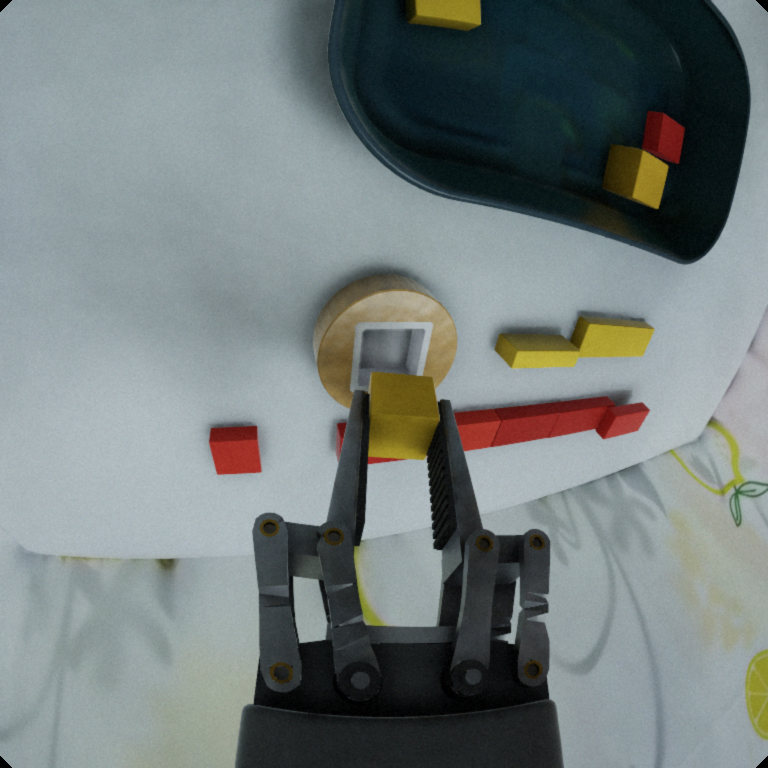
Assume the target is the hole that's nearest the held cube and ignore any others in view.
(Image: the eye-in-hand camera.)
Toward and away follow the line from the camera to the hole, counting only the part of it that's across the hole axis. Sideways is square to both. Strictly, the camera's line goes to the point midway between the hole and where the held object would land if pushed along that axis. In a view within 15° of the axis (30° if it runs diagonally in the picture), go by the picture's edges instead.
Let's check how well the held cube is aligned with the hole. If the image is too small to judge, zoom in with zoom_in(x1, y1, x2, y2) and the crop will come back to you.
zoom_in(310, 280, 480, 450)
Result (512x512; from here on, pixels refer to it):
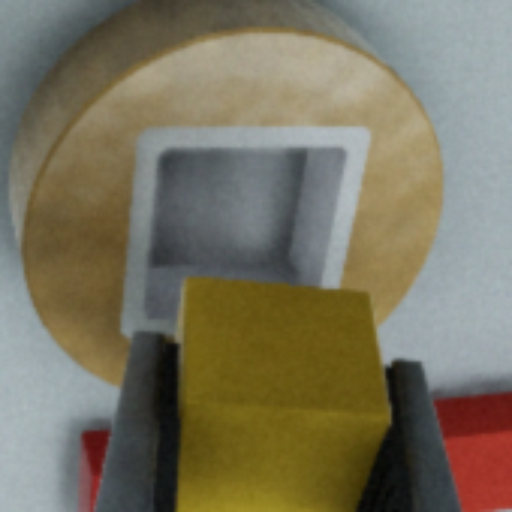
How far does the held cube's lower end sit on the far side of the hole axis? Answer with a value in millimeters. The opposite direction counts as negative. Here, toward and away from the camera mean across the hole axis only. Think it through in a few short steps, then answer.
Leading end at [264, 349], hole at [243, 234]
Gap along the axis ≈ 17.0 mm
Pushed straight in, it lands at [235, 289]
Its miss has a component of 45.0 px further from the camera
Scale that way ≈ 4.72 px/mm
Offset = 45.0 / 4.72 = 9.5 mm
So: 9.5
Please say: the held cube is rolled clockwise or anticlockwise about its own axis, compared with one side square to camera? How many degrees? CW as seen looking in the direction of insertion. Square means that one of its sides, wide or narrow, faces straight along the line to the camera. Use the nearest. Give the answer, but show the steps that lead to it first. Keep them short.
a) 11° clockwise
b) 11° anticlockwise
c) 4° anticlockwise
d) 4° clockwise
Across its leading end, its midline runs from [174, 341] to [353, 356]
Square to the camera, that would run from [174, 354] to [355, 344]
So it's rolled about 11° clockwise
So: a
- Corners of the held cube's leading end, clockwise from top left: [184, 270], [373, 287], [334, 417], [165, 404]
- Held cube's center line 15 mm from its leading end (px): [268, 419]
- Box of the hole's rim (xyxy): [141, 146, 348, 320]
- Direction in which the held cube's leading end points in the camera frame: [-0.01, -0.68, 0.73]
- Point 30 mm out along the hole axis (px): [300, 343]
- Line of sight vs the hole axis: 36°
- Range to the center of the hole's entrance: 18.4 cm
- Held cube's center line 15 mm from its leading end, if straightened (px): [293, 409]
